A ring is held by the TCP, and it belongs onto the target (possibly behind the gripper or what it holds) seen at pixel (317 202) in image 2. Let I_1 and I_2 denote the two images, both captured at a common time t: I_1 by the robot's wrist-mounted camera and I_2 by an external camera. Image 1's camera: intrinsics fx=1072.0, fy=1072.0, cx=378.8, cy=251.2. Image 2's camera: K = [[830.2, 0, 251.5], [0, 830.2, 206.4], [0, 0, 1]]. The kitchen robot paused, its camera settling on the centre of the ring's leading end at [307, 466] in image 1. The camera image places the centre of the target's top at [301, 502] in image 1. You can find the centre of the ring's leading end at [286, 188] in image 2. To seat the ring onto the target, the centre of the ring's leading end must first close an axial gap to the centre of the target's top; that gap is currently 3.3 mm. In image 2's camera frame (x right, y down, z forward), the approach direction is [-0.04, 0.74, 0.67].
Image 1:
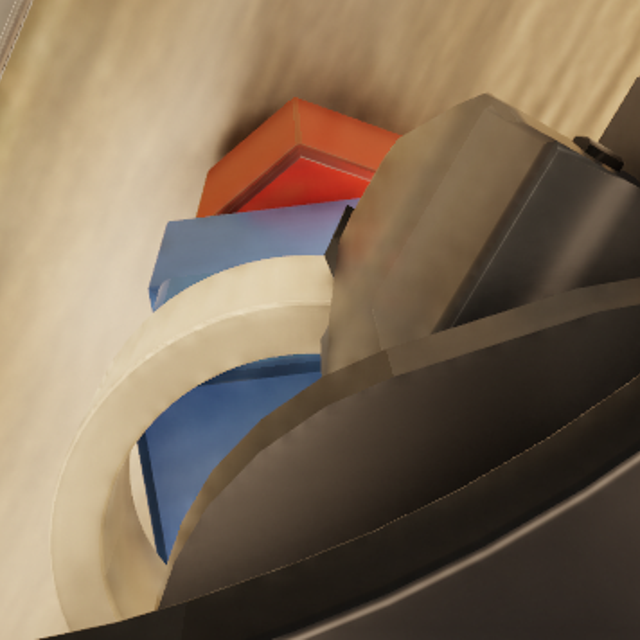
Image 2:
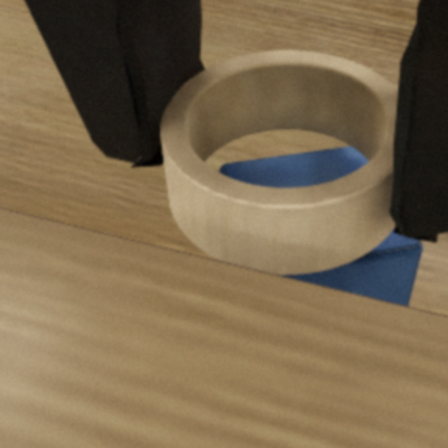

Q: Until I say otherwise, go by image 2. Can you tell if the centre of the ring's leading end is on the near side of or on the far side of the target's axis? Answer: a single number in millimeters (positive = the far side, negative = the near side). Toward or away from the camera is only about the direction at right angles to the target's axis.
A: -1.0
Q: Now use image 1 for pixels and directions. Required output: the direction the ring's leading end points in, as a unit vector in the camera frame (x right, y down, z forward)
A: [-0.08, -0.23, 0.97]
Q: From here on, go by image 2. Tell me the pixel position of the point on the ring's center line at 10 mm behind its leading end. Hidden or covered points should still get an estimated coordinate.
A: [286, 144]
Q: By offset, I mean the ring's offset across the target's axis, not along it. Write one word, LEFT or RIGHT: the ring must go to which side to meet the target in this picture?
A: RIGHT
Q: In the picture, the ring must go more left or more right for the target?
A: More right
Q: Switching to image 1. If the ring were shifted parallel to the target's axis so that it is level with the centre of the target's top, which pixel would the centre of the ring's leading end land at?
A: [306, 449]
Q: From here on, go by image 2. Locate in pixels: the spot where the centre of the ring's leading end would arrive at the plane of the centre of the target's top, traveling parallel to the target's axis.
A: [285, 202]
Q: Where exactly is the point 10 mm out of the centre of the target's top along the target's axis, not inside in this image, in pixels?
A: [322, 158]
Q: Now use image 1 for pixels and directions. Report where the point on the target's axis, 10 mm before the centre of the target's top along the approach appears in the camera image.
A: [304, 561]
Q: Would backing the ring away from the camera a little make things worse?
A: No
